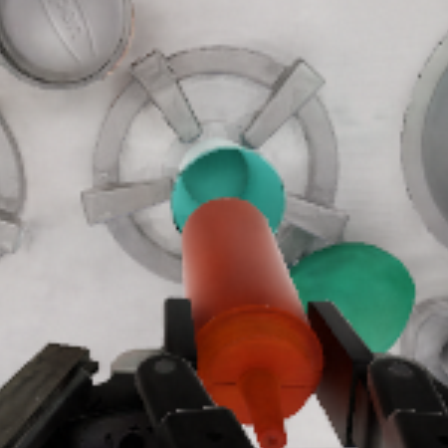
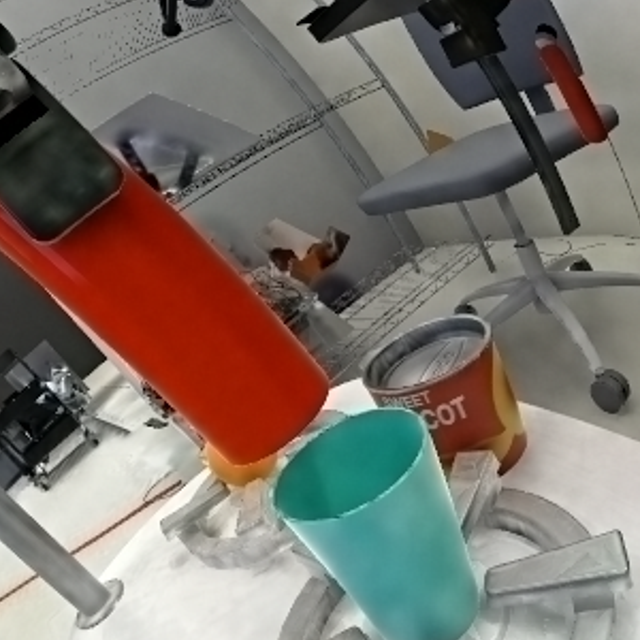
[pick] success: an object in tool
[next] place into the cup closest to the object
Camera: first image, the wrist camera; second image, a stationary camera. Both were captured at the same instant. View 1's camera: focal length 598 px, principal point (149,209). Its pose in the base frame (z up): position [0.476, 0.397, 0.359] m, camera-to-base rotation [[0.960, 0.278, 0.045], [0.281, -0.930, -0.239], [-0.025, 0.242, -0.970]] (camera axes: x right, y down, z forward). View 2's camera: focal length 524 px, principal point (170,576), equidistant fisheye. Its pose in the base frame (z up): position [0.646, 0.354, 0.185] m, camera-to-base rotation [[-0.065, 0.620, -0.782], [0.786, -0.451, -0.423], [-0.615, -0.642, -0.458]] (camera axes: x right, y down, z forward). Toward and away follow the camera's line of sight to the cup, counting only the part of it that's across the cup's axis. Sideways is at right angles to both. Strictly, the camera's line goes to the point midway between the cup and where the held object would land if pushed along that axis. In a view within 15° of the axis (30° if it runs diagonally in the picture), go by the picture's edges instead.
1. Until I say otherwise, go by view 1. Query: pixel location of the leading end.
(225,238)
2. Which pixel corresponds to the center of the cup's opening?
(228,203)
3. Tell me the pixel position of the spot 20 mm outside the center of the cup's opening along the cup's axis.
(233,215)
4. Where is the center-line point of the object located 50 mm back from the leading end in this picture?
(239,301)
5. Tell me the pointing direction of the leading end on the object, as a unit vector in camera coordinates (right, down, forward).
[0.03, -0.34, 0.94]
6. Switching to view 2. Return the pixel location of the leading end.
(277,418)
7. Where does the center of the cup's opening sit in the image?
(346,459)
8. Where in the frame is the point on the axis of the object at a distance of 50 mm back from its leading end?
(140,276)
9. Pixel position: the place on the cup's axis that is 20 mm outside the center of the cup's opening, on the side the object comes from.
(309,401)
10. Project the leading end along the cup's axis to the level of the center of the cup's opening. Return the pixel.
(316,476)
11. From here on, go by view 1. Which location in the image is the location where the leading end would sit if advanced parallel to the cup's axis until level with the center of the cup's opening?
(220,224)
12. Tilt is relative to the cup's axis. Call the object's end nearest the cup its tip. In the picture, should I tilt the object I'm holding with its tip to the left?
Yes
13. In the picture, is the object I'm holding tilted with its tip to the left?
No
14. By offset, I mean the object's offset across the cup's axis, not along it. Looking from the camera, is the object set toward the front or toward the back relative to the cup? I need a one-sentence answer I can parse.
It is set toward the back.
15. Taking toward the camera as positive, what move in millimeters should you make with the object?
7.5 mm
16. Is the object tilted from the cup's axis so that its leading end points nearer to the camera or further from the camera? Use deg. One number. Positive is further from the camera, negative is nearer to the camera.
-5
